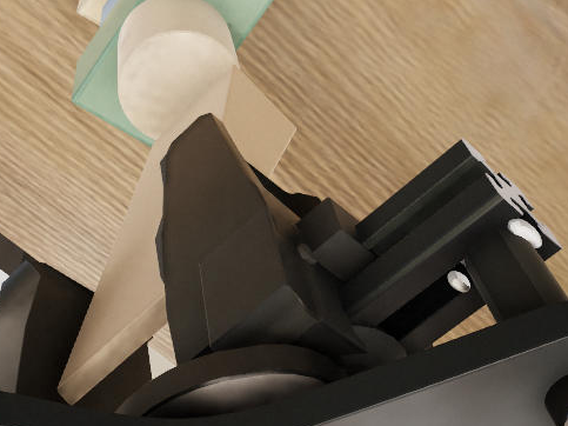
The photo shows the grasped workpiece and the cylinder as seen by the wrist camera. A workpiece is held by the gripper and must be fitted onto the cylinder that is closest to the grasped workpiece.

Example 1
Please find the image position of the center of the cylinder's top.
[180, 89]
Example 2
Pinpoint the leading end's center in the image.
[221, 132]
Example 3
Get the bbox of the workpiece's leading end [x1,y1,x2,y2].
[153, 62, 293, 198]
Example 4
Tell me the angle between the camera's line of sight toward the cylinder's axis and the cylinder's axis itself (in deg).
22
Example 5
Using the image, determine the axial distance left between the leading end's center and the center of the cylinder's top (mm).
5.9
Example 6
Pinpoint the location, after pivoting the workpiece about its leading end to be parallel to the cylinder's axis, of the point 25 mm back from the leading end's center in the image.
[233, 184]
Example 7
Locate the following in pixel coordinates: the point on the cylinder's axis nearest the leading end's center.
[182, 99]
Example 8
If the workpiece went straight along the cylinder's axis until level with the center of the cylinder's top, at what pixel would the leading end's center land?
[219, 121]
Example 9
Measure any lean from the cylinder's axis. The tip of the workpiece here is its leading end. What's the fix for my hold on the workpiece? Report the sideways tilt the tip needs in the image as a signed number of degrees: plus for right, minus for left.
-12°
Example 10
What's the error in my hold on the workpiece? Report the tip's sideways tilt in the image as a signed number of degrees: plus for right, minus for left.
12°
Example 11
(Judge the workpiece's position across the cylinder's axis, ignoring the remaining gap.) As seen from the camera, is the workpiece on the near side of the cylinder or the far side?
far
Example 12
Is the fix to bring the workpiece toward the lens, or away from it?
Toward the lens, 9.8 mm.
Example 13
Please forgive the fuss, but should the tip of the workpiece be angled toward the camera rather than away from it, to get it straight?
Yes
